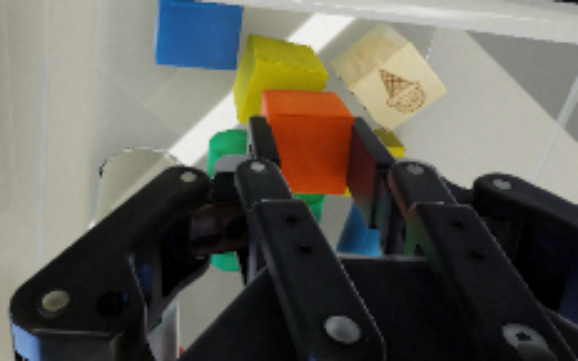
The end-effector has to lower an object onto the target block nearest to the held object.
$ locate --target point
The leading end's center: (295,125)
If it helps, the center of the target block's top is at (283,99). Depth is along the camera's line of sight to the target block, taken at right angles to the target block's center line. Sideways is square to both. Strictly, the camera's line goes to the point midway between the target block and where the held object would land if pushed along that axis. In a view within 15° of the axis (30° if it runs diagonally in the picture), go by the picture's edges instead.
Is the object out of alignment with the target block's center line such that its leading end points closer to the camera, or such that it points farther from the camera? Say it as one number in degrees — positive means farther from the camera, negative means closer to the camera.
+7.3
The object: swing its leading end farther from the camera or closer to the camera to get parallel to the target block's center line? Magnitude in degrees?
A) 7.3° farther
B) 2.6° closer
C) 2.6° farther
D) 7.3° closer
D
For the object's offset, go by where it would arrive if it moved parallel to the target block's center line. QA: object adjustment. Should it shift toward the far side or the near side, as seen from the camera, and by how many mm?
Near side, 9 mm
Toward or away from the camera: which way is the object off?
Away from the camera
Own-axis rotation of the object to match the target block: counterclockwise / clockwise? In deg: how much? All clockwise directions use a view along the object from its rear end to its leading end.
11.8° clockwise
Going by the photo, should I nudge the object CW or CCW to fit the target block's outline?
Nudge it 11.8° CW.
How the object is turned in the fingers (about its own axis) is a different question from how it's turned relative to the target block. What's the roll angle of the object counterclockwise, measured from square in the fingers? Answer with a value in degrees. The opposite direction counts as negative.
-1.4
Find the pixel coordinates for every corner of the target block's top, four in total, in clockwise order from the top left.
(257,58), (331,74), (307,137), (237,123)
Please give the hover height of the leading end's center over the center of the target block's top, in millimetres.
8
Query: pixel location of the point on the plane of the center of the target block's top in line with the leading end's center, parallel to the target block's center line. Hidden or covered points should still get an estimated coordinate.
(291,116)
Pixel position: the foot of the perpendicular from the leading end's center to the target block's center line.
(286,107)
